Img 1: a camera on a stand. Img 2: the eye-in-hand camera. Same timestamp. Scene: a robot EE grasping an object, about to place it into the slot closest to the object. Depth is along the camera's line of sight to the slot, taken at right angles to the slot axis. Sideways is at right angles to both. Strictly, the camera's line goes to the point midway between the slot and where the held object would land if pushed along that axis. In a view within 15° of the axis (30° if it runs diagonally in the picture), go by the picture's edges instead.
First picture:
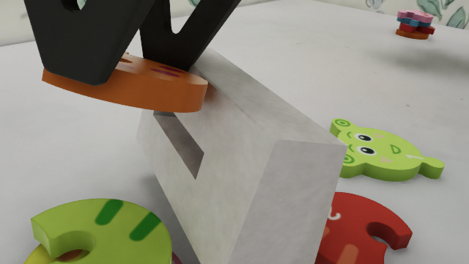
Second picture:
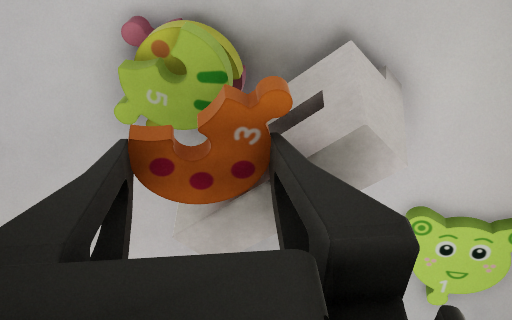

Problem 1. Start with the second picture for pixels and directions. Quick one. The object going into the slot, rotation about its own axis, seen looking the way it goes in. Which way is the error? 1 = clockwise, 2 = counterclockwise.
2
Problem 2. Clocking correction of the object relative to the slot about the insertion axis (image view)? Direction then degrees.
CW 8.9 deg
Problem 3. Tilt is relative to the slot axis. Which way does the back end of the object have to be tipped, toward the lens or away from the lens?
Away from the lens
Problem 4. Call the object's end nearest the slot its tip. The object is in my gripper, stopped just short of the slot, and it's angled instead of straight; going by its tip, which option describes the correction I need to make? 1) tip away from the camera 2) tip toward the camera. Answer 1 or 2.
2
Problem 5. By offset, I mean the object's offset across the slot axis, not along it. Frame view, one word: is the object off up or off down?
down
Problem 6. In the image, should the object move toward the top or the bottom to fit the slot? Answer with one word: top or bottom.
top
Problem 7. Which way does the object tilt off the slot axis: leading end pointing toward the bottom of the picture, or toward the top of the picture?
Down
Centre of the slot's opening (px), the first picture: (174, 131)
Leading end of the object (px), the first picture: (201, 91)
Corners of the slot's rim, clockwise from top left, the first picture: (158, 92), (204, 153), (195, 180), (152, 114)
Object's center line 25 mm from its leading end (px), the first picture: (122, 73)
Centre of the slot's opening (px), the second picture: (271, 131)
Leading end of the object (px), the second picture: (241, 185)
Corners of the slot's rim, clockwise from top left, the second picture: (226, 152), (322, 89), (324, 107), (224, 169)
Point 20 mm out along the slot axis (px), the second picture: (236, 101)
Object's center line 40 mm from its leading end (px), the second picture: (171, 119)
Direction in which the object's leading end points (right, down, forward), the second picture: [0.56, 0.58, 0.60]
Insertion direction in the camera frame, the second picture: [0.67, 0.53, 0.52]
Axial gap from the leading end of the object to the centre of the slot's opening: 1 mm
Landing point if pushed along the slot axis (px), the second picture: (243, 187)
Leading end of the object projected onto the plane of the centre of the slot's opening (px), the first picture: (204, 91)
